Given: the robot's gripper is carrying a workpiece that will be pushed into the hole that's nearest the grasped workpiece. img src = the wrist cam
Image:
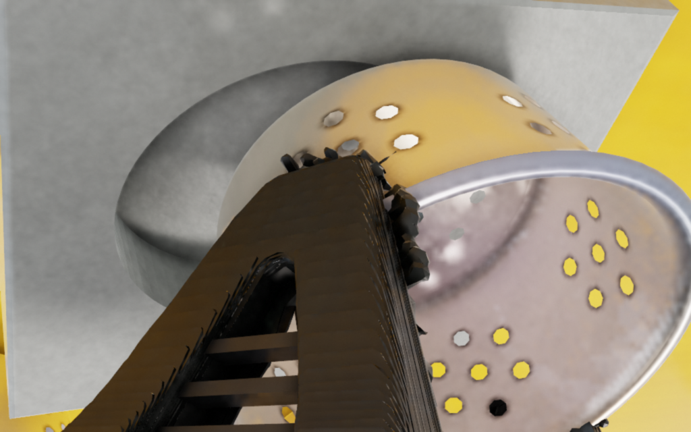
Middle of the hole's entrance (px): (296, 209)
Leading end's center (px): (387, 205)
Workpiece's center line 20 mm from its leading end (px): (429, 288)
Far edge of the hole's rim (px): (344, 299)
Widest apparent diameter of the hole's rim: 358 px
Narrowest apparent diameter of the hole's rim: 242 px
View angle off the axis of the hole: 48°
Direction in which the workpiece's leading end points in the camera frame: [-0.29, -0.65, 0.70]
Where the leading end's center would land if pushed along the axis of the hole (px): (369, 172)
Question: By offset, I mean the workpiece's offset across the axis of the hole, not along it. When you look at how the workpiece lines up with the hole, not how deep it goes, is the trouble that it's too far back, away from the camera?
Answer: No
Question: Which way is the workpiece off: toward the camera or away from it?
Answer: Toward the camera, 0.6 mm.
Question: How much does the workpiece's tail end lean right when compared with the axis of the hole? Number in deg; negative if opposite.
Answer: 0
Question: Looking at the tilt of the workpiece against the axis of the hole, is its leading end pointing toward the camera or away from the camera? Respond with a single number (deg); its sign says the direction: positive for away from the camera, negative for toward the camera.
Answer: 5
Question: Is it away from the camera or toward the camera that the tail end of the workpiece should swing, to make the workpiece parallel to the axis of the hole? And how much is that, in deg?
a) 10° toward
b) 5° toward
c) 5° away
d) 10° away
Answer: c
